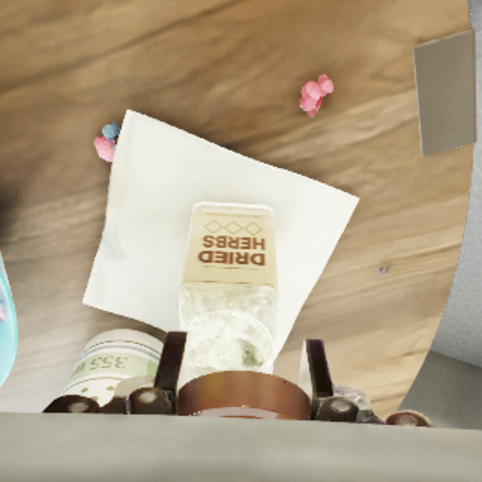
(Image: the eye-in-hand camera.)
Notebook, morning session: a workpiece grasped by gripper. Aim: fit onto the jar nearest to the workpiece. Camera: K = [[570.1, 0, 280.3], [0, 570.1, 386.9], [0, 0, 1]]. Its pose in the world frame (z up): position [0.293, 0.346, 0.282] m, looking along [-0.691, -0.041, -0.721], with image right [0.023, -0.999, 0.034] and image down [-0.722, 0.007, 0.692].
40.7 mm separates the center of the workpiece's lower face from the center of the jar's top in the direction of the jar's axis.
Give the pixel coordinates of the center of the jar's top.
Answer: (226,366)
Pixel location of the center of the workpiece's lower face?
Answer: (243,405)
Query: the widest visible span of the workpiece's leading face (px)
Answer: 136
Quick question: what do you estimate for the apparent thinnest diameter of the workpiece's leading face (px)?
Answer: 66
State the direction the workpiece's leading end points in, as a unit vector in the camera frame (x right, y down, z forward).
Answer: [0.01, -0.86, 0.51]
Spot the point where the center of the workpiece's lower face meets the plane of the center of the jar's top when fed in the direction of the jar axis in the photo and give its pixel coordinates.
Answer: (244,329)
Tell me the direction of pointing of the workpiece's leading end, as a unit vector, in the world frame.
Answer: [0.26, -0.04, -0.96]
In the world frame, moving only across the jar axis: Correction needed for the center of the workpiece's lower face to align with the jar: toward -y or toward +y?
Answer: +y
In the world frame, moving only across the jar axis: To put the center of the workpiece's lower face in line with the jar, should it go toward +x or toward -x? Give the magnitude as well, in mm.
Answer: 18.7 mm -x
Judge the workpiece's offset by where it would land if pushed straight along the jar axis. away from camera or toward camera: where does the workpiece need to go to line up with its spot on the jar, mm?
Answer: away from camera, 19.2 mm
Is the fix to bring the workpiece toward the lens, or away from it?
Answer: Away from the lens, 19.2 mm.
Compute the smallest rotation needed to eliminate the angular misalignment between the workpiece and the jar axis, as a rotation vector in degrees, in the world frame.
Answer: [2, 15, 0]
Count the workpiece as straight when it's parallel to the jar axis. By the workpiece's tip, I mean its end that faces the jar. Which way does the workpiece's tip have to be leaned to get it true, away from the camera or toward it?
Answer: Away
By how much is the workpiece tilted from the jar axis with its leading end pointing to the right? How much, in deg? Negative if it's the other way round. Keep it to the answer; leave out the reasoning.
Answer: 1
